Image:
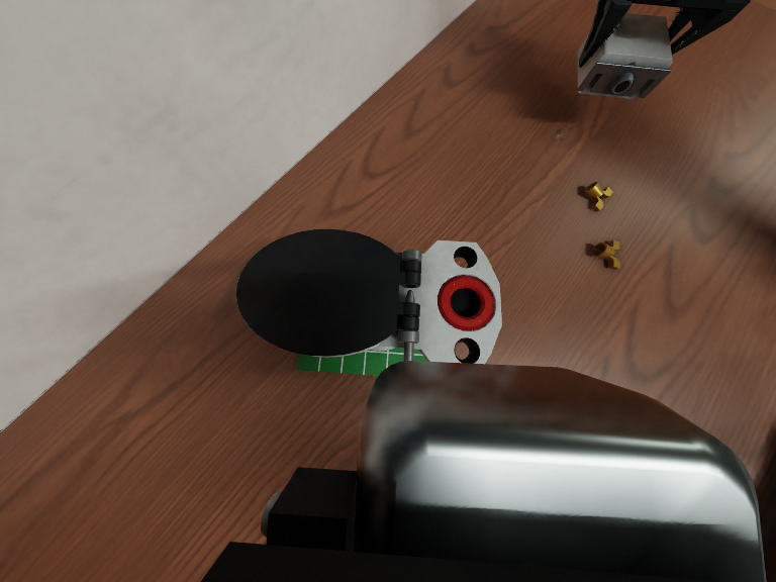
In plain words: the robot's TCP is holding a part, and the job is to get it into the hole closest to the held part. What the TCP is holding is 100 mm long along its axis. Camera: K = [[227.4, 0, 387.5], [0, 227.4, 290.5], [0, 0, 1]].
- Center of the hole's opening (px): (410, 285)
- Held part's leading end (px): (410, 289)
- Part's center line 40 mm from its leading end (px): (408, 354)
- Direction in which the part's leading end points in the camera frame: [0.05, -0.97, 0.24]
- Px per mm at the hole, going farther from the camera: 0.4
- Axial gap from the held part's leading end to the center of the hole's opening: 3 mm
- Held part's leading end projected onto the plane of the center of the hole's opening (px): (410, 285)
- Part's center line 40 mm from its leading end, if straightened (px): (407, 354)
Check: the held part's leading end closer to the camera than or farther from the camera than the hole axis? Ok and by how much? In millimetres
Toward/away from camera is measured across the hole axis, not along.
Hard to tell from this view: probably between 3 mm closer and 8 mm farther. A closer look or another angle would help.
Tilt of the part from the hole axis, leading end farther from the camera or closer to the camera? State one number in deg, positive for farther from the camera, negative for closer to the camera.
+1
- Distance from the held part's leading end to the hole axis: 2 mm
